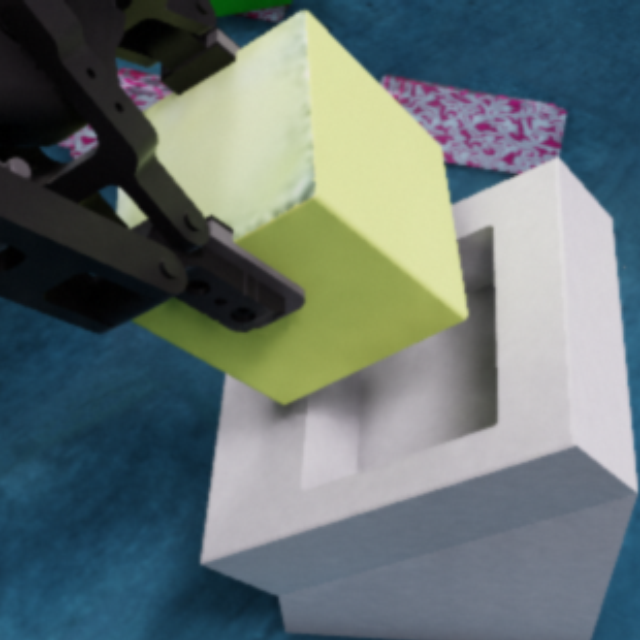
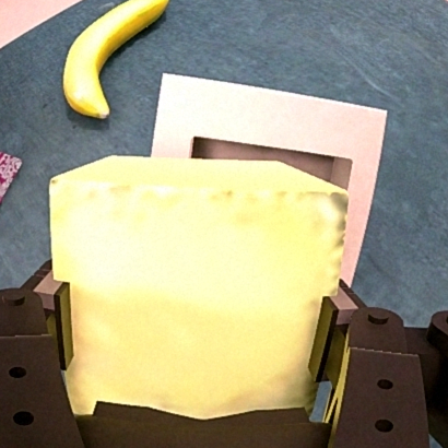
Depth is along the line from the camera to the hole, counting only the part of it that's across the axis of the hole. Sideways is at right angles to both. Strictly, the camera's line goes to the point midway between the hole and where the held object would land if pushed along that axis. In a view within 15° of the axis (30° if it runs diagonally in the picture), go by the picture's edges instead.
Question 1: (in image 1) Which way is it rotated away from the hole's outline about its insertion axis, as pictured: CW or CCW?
CCW

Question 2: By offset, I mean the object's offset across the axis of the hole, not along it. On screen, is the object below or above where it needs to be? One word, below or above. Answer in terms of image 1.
above

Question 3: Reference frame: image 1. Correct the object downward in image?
Yes

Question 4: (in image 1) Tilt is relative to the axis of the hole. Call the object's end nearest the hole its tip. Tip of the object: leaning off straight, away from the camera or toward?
Away

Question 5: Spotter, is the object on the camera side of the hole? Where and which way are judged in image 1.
No

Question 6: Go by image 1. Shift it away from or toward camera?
Toward
